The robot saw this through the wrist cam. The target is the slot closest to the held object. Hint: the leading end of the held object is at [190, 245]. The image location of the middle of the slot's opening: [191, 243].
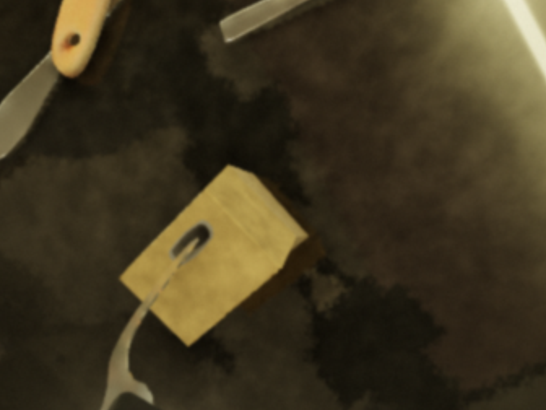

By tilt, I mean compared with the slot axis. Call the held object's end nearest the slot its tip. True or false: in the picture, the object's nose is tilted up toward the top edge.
False
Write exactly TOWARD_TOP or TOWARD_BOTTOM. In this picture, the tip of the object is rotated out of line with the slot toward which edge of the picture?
TOWARD_BOTTOM
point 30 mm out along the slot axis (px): [166, 273]
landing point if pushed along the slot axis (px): [191, 244]
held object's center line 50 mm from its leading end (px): [163, 291]
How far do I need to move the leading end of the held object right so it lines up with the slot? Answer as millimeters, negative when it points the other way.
0.1
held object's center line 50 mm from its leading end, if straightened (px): [144, 300]
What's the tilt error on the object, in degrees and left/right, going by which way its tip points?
7° left
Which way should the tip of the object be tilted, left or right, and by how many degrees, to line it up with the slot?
Right, 7 degrees
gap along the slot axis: 1.2 mm
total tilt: 8°
